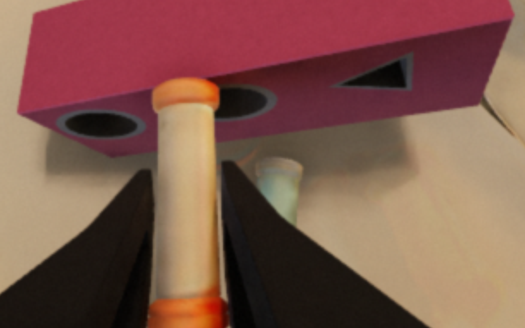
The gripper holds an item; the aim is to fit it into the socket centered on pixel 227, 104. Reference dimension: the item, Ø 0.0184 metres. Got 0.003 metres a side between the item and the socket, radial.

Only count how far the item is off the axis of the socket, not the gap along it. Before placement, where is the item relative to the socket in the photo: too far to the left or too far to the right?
It's too far to the left.
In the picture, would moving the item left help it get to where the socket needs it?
No
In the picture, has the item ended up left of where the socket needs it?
Yes
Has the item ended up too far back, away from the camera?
No
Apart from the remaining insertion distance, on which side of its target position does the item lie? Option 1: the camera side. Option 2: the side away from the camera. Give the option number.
1
